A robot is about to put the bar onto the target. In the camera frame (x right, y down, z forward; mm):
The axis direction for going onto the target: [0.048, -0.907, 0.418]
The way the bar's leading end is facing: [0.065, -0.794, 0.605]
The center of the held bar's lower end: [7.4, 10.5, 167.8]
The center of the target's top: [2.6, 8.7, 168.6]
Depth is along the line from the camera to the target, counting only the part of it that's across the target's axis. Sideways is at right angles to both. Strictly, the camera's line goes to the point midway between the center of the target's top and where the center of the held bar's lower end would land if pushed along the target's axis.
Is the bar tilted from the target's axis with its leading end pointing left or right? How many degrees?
Right, 1 degree
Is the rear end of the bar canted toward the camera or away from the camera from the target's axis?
Toward
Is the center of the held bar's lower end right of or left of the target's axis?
Right
